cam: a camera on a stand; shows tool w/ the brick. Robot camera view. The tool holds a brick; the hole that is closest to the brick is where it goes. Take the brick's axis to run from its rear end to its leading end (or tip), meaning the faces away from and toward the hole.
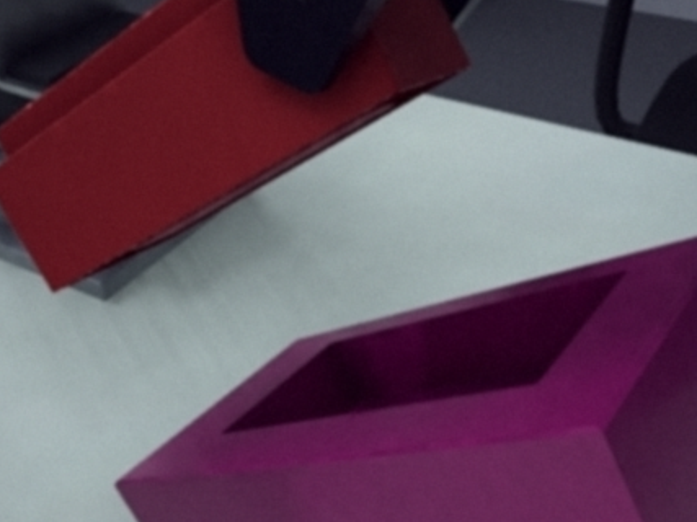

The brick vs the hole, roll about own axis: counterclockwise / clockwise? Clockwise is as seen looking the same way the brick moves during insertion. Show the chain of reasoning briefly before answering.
Across its leading end, its midline runs from [116, 264] to [441, 76]
Matched to the hole, that would run from [150, 248] to [413, 87]
So it's rolled about 15° counterclockwise
Answer: counterclockwise
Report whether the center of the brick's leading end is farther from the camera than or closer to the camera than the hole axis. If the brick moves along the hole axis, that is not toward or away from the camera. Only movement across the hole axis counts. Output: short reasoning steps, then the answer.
Leading end at [259, 181], hole at [408, 358]
Gap along the axis ≈ 35.4 mm
Pushed straight in, it lands at [365, 386]
Its miss has a component of 5.4 px closer to the camera
Scale that way ≈ 1.79 px/mm
Offset = 5.4 / 1.79 = 3.0 mm
Answer: closer
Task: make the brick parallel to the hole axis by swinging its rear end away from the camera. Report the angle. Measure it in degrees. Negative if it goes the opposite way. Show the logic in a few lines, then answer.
If it were straight, the brick would be seen about 88° from end-on
It's seen about 93° from end-on
Its rear end leans 93 - 88 = 5° farther from the camera, so its leading end points closer to the camera
Answer: -5
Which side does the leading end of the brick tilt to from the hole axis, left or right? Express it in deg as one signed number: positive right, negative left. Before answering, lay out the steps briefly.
Leading end at [259, 181]
20 mm back along its center line: [189, 55]
If it were straight, that would be at [191, 51]
The difference has a component of 3.3 px left
At about 7.07 px/mm, that's 3.3 / 7.07 = 0.5 mm
Its rear end leans asin(0.5 / 20) = 1° that way, so its leading end points right
Answer: 1
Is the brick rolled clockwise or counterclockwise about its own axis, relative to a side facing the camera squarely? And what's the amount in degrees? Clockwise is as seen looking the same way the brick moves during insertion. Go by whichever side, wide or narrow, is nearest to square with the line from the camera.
31° clockwise
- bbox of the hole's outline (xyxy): [219, 269, 629, 434]
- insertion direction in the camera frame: [0.43, 0.86, 0.28]
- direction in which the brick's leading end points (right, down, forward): [0.46, 0.86, 0.20]
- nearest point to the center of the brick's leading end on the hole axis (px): [308, 156]
